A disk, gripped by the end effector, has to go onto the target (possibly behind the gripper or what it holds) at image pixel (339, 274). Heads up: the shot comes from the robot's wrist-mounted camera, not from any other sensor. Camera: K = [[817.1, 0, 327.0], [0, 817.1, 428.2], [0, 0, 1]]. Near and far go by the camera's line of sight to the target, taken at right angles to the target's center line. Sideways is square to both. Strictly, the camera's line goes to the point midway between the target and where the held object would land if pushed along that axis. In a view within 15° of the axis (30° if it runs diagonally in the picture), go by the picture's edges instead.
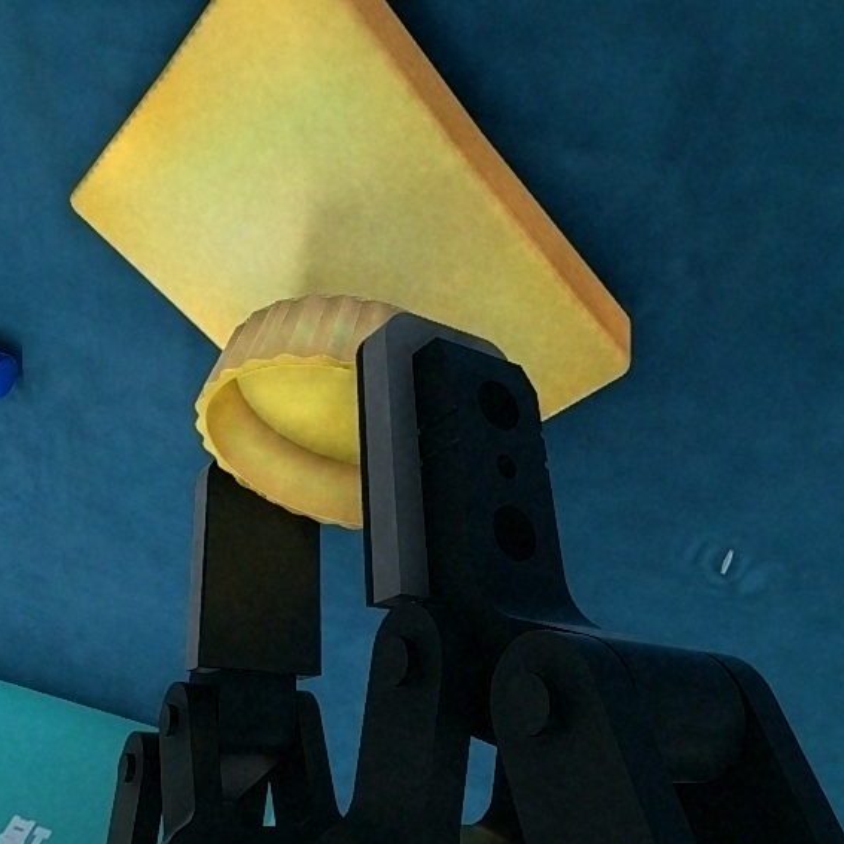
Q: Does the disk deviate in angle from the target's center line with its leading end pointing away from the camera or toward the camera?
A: toward
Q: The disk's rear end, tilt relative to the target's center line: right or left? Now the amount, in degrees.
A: right, 10°
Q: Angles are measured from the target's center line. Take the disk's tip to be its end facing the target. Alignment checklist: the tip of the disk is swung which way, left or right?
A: left
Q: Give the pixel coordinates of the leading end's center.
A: (357, 386)
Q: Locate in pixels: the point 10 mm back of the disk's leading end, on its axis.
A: (344, 434)
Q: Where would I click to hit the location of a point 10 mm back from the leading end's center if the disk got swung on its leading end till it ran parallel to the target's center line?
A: (341, 419)
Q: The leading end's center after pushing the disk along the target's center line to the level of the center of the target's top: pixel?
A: (396, 306)
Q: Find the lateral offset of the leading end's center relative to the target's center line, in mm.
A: 12.9 mm
